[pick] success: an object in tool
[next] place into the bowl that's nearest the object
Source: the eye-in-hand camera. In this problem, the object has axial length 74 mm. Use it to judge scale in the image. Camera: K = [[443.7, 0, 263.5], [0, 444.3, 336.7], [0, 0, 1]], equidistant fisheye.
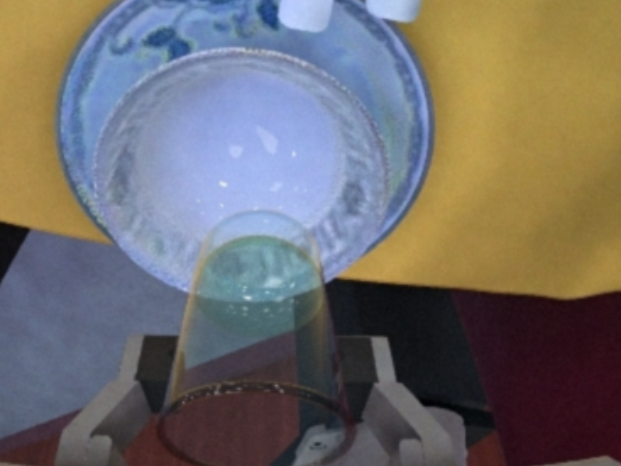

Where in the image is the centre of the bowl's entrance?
(239,198)
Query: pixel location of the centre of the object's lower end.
(259,253)
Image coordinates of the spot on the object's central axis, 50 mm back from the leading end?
(256,367)
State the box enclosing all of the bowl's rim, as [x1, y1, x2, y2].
[98, 55, 384, 299]
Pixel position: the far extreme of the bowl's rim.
(237,299)
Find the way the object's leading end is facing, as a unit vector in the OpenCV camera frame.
[0.01, -0.77, 0.64]
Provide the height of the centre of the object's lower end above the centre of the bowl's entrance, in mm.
19 mm
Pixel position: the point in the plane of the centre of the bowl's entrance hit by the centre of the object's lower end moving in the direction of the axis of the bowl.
(260,222)
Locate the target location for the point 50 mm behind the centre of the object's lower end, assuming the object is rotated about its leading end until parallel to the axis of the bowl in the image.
(258,368)
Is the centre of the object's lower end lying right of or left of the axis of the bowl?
Right
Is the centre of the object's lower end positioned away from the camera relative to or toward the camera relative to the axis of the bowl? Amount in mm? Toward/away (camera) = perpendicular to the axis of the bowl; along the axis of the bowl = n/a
Away, 11 mm
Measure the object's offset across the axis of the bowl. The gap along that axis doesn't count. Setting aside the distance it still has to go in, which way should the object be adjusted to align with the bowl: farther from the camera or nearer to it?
Nearer
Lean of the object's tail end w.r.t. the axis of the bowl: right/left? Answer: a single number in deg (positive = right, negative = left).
0
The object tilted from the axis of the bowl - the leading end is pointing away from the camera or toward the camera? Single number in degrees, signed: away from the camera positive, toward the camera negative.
0
